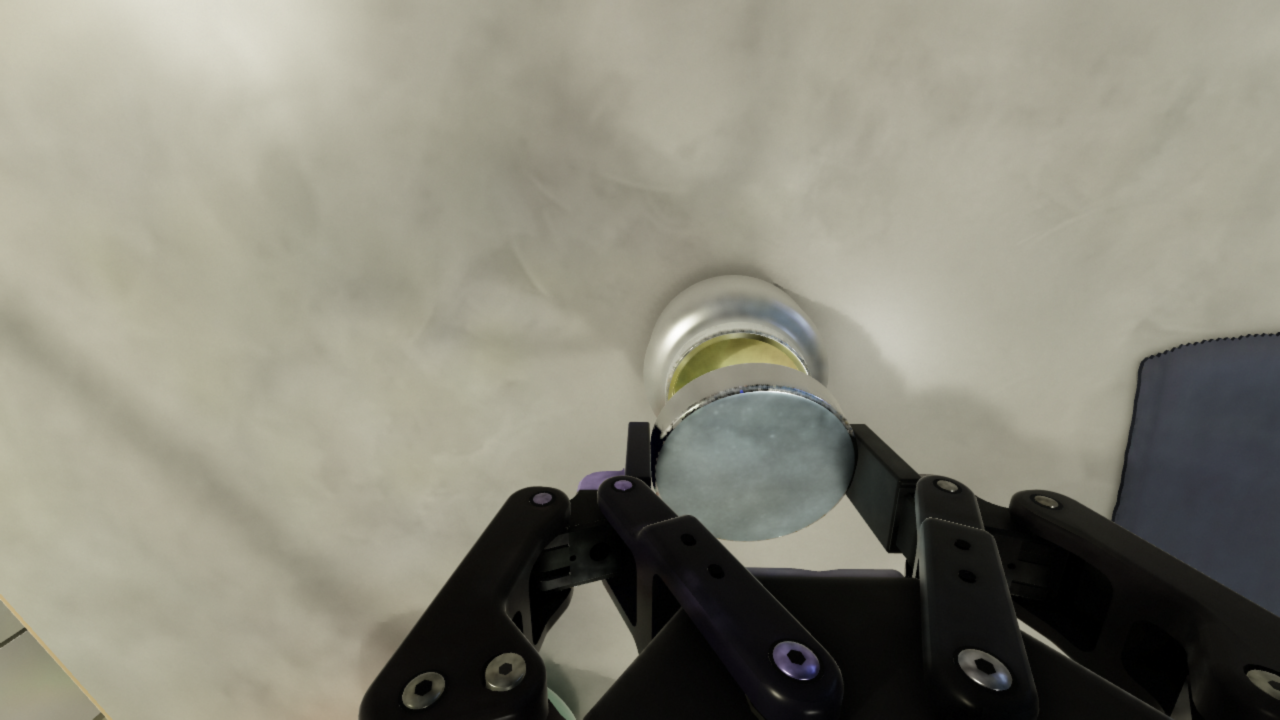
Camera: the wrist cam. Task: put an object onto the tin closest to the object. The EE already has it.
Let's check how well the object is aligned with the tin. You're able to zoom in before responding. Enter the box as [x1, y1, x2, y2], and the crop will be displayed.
[610, 290, 910, 590]
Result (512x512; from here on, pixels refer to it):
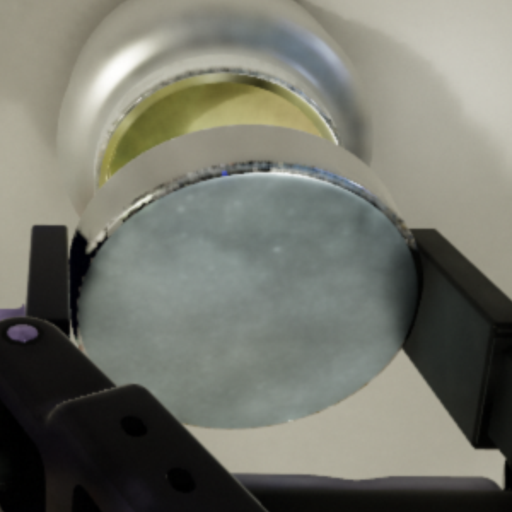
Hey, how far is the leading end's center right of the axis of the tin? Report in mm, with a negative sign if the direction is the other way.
0
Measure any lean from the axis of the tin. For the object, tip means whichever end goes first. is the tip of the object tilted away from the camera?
no
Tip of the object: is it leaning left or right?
Left.
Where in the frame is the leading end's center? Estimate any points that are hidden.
[232, 264]
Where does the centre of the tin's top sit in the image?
[219, 189]
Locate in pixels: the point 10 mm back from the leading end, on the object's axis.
[242, 299]
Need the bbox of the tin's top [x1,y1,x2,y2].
[93, 68, 351, 299]
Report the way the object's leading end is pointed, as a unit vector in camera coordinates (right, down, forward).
[0.02, -0.49, 0.87]
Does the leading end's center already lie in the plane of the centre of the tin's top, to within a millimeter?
no
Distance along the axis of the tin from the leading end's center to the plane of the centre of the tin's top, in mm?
36 mm
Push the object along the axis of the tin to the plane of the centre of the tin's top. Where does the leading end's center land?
[218, 189]
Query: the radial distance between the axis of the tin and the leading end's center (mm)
0
